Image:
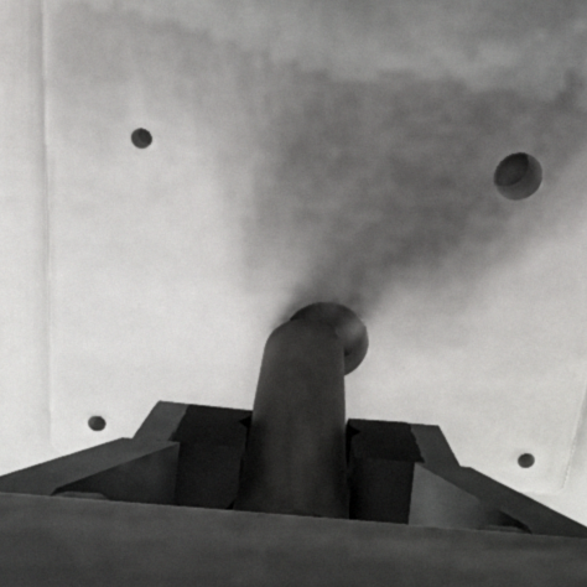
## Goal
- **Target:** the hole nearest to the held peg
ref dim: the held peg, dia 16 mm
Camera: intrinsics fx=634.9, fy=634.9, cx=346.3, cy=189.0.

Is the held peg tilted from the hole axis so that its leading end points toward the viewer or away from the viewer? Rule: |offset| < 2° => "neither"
neither

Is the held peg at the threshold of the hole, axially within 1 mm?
Yes

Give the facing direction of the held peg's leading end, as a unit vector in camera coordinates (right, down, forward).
[-0.02, -0.29, 0.96]

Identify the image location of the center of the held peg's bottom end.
x=303, y=353

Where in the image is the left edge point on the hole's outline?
x=282, y=339

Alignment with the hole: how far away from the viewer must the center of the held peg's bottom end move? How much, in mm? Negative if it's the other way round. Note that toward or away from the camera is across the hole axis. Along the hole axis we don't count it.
-2.5

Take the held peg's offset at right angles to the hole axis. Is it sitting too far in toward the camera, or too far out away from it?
Too far out away from it

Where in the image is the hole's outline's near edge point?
x=328, y=302

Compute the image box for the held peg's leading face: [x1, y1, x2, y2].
[263, 317, 343, 388]

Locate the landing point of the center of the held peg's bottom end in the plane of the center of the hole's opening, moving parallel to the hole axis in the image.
x=304, y=351

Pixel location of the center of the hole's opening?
x=325, y=341
